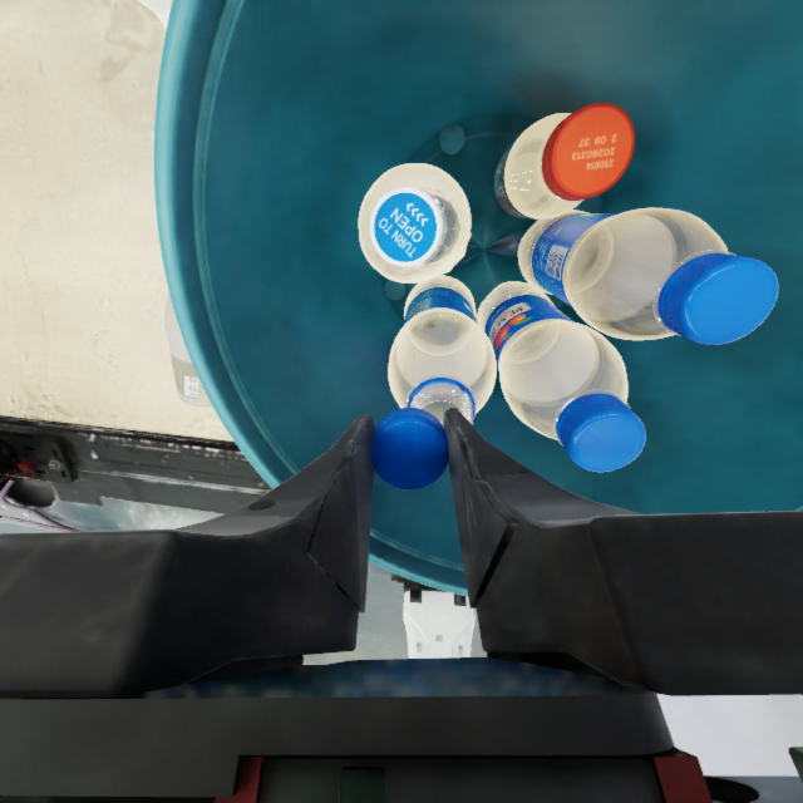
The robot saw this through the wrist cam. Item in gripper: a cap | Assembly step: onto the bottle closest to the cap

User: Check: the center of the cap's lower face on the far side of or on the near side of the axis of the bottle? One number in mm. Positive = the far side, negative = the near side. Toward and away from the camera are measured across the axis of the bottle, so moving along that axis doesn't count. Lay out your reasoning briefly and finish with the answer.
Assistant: Leading end at [409, 443], bottle at [441, 424]
Gap along the axis ≈ 9.5 mm
Pushed straight on, it lands at [411, 431]
Its miss has a component of 8.5 px to the far side
Scale that way ≈ 2.03 px/mm
Offset = 8.5 / 2.03 = 4.2 mm
Answer: +4.2
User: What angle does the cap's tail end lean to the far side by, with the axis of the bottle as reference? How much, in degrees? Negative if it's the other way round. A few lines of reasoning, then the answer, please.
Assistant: If it were straight, the cap would be seen about 34° from end-on
It's seen about 19° from end-on
Its tail end leans 34 - 19 = 15° to the near side, so its leading end points to the far side
Answer: -15
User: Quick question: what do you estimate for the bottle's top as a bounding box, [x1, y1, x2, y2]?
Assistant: [411, 398, 470, 449]
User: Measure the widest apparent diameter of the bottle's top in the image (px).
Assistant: 59
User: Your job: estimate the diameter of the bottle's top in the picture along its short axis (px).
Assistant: 51
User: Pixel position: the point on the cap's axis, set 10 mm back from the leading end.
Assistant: [409, 452]
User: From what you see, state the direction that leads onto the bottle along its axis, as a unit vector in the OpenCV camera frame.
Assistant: [0.09, -0.45, 0.89]
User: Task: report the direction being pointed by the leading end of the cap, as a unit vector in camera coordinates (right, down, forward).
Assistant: [0.02, -0.22, 0.98]
